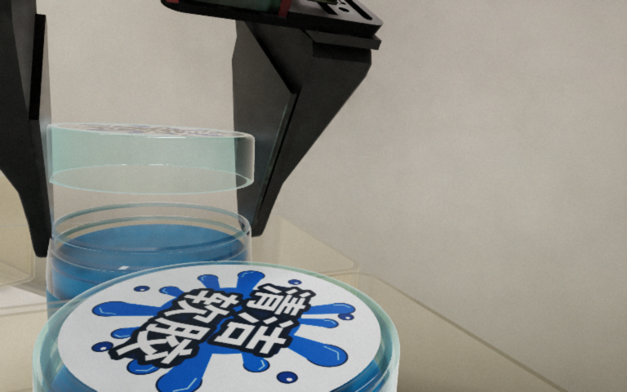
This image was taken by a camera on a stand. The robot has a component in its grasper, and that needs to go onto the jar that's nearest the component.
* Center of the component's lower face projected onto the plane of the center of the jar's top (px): [155, 218]
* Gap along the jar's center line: 14 mm
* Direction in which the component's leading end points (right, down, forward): [-0.07, 0.98, 0.17]

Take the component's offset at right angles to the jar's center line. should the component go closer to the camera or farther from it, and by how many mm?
closer to the camera, 3 mm

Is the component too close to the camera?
No.
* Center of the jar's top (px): [156, 220]
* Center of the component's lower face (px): [155, 176]
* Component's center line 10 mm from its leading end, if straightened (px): [155, 147]

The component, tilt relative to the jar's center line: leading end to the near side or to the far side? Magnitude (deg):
Near side, 1°
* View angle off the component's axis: 81°
